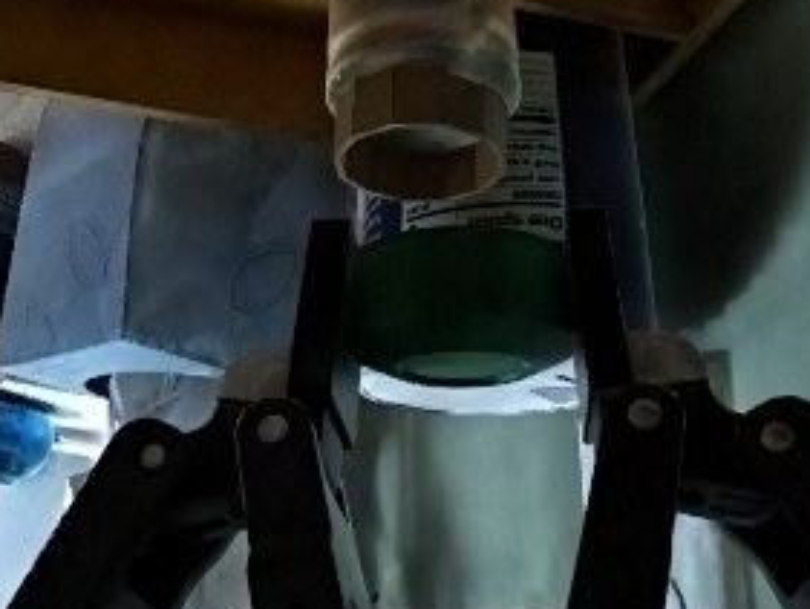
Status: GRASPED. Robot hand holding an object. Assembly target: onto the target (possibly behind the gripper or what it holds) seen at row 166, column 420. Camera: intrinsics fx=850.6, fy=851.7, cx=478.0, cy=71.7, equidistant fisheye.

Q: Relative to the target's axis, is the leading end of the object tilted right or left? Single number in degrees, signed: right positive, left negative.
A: 0.3
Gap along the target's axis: 25.3 mm
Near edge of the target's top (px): (418, 122)
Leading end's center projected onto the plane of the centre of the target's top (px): (458, 145)
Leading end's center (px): (461, 270)

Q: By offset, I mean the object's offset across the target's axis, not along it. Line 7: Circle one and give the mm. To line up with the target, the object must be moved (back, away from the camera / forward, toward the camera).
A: Back, away from the camera, 8.7 mm

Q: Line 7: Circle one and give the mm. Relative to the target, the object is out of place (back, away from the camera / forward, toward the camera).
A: Forward, toward the camera, 8.7 mm
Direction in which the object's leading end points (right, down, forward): [-0.02, -0.82, 0.57]
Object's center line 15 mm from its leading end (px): (462, 351)
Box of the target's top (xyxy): [333, 123, 507, 202]
